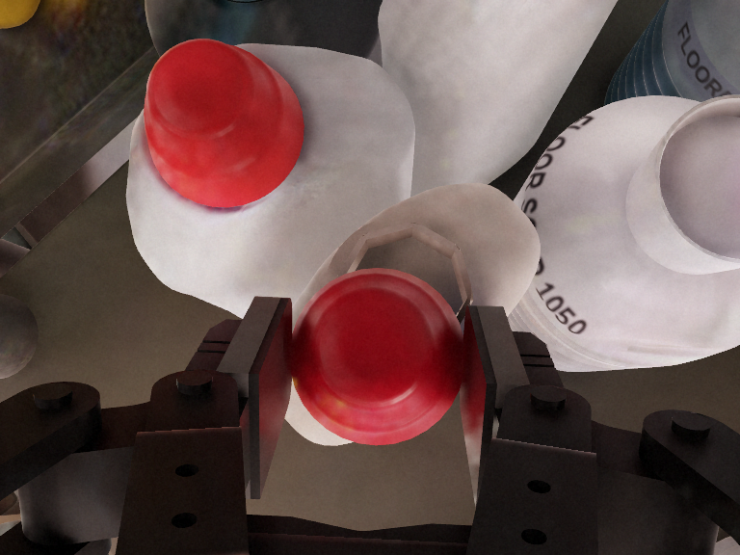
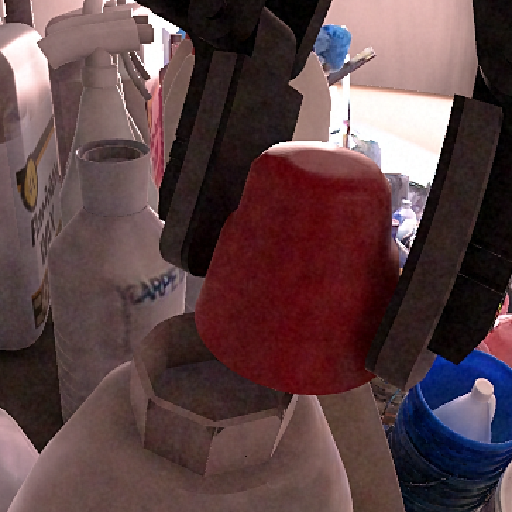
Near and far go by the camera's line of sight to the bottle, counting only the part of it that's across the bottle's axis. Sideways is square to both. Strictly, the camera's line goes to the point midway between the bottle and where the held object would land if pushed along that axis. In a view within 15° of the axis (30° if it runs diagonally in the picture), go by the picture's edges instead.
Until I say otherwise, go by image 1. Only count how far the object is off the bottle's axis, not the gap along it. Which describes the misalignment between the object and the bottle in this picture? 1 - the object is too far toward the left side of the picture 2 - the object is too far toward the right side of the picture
1

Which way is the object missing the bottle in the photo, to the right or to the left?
It's missing it to the left.

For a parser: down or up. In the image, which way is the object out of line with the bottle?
down

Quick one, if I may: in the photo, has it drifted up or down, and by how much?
Down, 13.6 mm

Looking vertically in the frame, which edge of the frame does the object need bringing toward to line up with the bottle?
The top edge
